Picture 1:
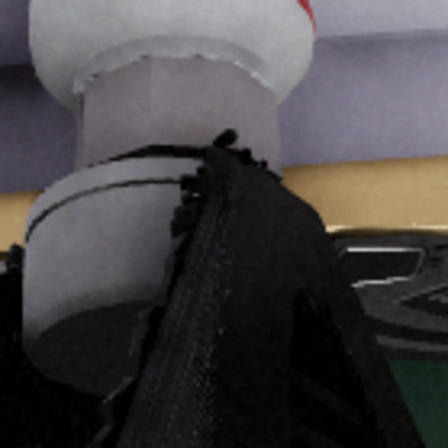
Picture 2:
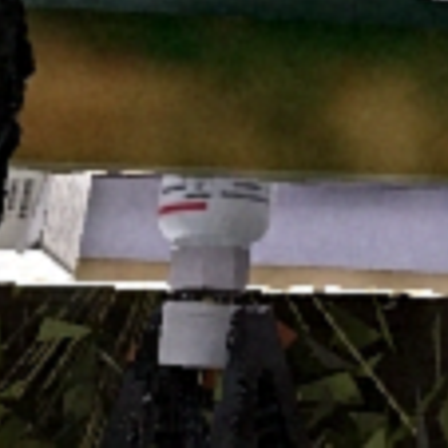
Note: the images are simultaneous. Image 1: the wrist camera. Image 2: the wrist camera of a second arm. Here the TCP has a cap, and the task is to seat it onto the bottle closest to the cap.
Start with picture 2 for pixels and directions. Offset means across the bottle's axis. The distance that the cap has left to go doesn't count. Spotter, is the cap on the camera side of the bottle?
Yes
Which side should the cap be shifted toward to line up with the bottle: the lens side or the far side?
the far side
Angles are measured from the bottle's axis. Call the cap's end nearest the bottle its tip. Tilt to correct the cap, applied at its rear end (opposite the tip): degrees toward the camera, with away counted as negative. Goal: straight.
5°
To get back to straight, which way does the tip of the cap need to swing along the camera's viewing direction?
Away from the camera
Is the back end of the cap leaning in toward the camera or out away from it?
away
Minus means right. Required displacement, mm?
2.8 mm
